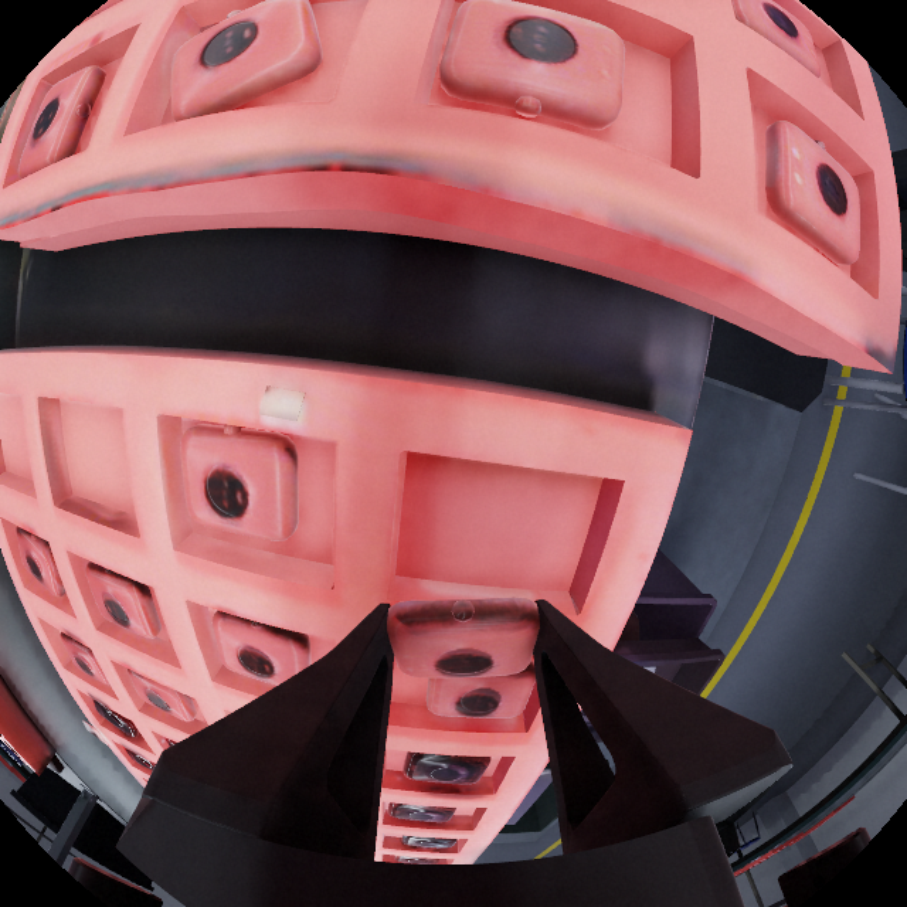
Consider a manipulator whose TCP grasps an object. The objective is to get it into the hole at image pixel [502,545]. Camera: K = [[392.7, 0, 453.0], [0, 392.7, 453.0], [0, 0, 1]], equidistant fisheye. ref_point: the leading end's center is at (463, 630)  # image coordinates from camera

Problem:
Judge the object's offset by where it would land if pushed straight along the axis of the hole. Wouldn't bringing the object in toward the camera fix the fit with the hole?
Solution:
Yes
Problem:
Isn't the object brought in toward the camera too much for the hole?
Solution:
No
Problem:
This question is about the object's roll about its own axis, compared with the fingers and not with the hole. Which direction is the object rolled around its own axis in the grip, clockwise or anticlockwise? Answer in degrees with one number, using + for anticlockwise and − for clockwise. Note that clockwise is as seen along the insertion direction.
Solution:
1
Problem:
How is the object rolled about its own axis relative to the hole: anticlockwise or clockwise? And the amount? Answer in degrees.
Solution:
10° anticlockwise
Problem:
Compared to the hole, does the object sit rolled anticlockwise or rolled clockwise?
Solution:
Anticlockwise
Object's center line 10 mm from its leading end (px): (464, 660)
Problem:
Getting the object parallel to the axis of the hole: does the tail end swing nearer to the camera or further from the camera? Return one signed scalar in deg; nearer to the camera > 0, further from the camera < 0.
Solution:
16
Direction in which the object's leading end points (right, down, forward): [-0.01, -0.54, 0.84]
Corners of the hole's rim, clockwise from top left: (399, 449), (625, 478), (579, 616), (386, 600)
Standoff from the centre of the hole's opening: 7.5 mm
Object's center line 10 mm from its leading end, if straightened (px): (464, 654)
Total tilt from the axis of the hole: 16°
